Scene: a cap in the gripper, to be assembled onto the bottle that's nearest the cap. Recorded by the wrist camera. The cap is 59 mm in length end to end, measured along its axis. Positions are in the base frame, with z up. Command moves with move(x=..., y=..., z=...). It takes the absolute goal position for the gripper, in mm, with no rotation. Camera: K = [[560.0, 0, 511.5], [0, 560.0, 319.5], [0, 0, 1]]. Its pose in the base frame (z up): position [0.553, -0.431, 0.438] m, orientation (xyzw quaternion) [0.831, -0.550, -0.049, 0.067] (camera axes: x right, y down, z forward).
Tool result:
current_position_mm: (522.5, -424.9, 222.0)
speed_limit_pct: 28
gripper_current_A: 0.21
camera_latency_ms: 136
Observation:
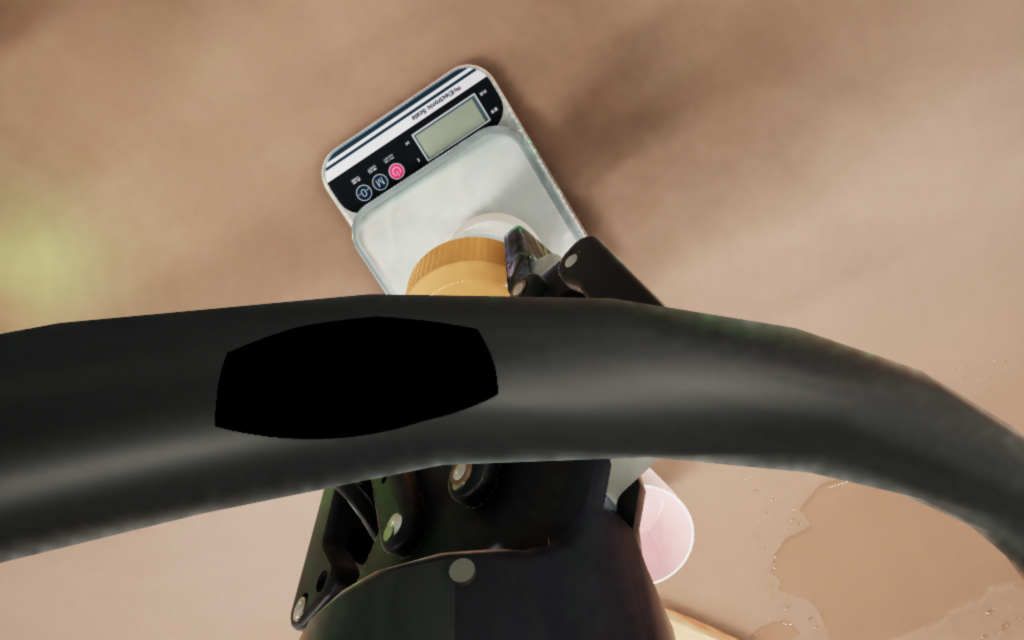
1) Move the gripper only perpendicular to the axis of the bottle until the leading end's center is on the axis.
move(x=523.6, y=-424.9, z=222.0)
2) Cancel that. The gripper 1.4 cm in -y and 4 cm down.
move(x=522.5, y=-438.9, z=182.0)
